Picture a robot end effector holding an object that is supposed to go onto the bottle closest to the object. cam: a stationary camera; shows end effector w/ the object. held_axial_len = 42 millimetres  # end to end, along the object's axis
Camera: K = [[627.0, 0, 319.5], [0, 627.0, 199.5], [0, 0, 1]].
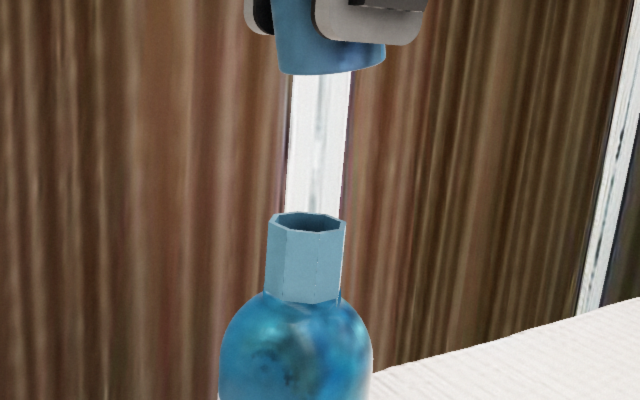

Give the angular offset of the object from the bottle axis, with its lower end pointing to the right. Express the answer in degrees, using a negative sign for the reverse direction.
11

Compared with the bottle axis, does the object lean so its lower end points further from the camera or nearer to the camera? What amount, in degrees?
6° further

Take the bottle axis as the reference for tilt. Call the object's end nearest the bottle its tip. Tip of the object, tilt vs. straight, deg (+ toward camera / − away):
-6°

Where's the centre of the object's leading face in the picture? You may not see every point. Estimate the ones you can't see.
x=332, y=65

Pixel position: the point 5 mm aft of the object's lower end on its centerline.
x=330, y=42

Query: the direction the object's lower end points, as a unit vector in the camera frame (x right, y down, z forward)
[0.11, 0.93, 0.34]

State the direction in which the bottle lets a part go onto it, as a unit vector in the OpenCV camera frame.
[-0.08, 0.96, 0.25]

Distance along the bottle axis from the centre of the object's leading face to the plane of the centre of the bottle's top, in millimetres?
36.4 mm

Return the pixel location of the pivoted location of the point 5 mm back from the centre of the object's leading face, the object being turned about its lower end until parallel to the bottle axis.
x=334, y=42

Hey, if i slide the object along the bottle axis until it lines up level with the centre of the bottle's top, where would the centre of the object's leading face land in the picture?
x=319, y=222

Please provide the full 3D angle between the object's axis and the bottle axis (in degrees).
12
